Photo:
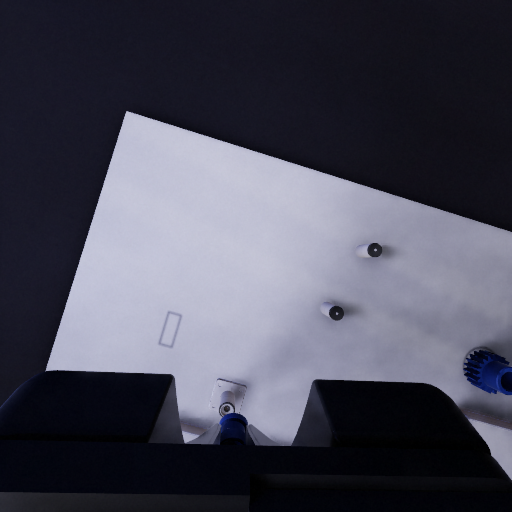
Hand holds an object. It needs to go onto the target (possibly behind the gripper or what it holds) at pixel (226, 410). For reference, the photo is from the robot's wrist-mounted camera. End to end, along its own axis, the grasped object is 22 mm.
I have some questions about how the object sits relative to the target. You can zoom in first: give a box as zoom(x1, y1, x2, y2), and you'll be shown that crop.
zoom(180, 380, 280, 480)
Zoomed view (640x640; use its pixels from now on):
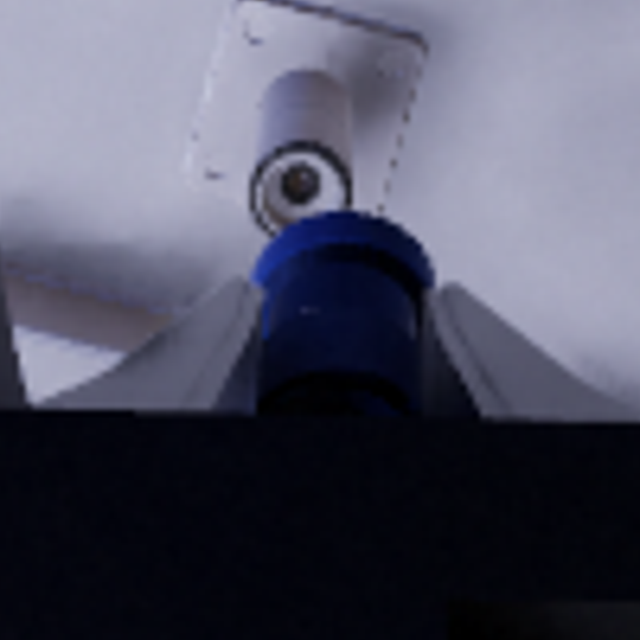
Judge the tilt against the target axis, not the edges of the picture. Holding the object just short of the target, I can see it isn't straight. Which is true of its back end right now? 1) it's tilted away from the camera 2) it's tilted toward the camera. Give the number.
1
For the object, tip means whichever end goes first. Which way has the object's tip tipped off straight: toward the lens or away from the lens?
Toward the lens, by 15.1°.
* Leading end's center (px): (343,284)
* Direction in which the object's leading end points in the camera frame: [-0.04, -0.25, 0.97]
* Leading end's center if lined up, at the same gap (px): (295,279)
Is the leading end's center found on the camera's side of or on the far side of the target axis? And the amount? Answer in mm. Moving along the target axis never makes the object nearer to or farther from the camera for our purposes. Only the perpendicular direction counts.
Far side, 0.4 mm
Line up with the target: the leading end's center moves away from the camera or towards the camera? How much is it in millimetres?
Towards, 0.4 mm
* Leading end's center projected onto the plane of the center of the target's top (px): (344,201)
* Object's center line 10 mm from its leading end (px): (338,394)
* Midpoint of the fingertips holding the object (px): (331,336)
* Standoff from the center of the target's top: 12.9 mm
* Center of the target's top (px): (300,196)
